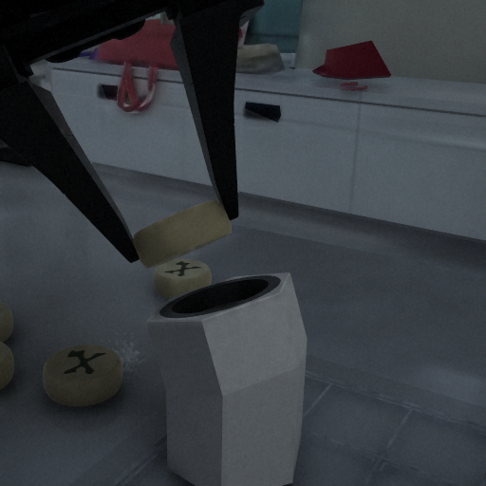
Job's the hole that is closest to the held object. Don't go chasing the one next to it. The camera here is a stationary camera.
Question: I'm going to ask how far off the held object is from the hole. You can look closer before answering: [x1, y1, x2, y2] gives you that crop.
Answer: [50, 170, 290, 410]
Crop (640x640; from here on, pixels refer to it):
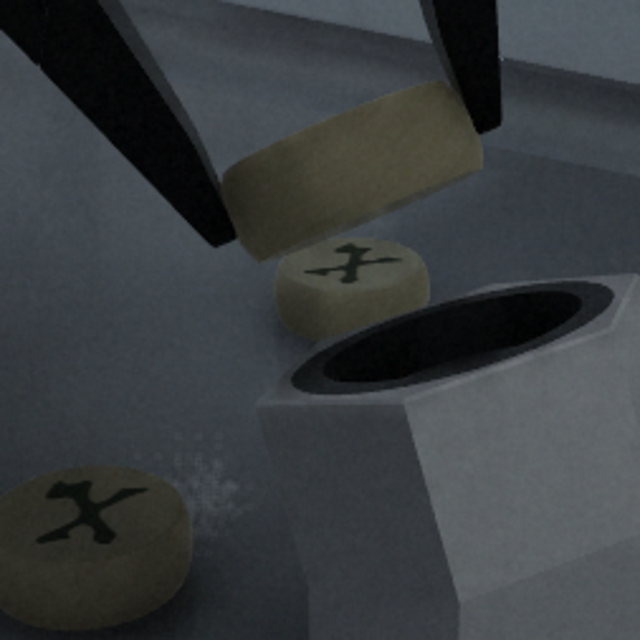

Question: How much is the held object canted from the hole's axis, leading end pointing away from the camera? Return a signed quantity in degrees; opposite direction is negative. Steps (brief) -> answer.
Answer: If it were straight, the held object would be seen about 82° from end-on
It's seen about 92° from end-on
Its tail end leans 92 - 82 = 10° further from the camera, so its leading end points nearer to the camera
Answer: -10

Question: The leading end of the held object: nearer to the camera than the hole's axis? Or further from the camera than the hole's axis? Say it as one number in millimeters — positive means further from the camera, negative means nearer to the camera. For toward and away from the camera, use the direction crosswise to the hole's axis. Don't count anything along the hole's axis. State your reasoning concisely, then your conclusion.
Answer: Leading end at (371, 216), hole at (452, 334)
Gap along the axis ≈ 19.8 mm
Pushed straight in, it lands at (409, 350)
Its miss has a component of 3.3 px nearer to the camera
Scale that way ≈ 1.54 px/mm
Offset = 3.3 / 1.54 = 2.1 mm
Answer: -2.1

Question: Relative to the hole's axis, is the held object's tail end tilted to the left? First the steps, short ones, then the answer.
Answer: Leading end at (371, 216)
10 mm back along its center line: (343, 150)
If it were straight, that would be at (352, 147)
The difference has a component of 9.7 px to the left
At about 7.22 px/mm, that's 9.7 / 7.22 = 1.3 mm
Its tail end leans asin(1.3 / 10) = 7° that way, so its leading end points to the right
Answer: Yes

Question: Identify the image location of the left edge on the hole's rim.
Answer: (322, 371)

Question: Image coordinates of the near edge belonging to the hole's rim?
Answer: (462, 364)

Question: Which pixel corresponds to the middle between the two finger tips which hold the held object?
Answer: (350, 187)

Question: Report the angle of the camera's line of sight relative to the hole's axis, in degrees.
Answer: 77°

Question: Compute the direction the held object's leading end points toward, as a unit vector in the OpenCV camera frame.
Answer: [0.40, 0.92, -0.02]

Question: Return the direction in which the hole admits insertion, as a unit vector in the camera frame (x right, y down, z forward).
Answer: [0.25, 0.96, 0.15]
